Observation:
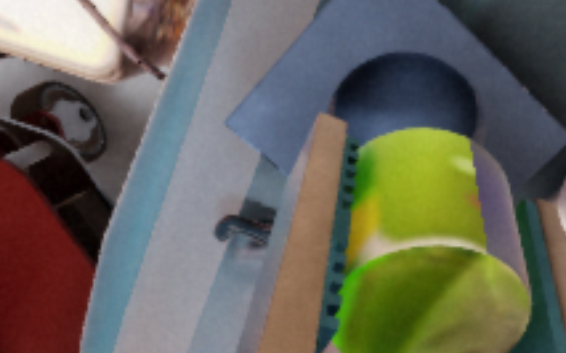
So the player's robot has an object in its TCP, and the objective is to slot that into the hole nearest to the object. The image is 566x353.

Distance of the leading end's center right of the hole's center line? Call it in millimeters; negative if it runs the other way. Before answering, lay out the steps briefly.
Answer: Leading end at [419, 204], hole at [405, 133]
Gap along the axis ≈ 32.0 mm
Pushed straight in, it lands at [417, 160]
Its miss has a component of 12.3 px right
Scale that way ≈ 3.64 px/mm
Offset = 12.3 / 3.64 = 3.4 mm
Final answer: 3.4
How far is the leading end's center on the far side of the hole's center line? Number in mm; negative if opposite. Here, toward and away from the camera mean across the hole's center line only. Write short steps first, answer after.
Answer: Leading end at [419, 204], hole at [405, 133]
Gap along the axis ≈ 32.0 mm
Pushed straight in, it lands at [417, 160]
Its miss has a component of 27.3 px away from the camera
Scale that way ≈ 3.49 px/mm
Offset = 27.3 / 3.49 = 7.8 mm
Final answer: 7.8
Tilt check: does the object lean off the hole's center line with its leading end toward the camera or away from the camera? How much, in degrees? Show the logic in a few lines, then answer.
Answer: If it were straight, the object would be seen about 22° from end-on
It's seen about 38° from end-on
Its rear end leans 38 - 22 = 16° away from the camera, so its leading end points toward the camera
Final answer: Toward, 16°
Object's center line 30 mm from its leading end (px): [428, 305]
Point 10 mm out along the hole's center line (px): [404, 143]
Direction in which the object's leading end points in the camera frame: [-0.06, -0.59, 0.80]
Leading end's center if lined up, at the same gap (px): [403, 171]
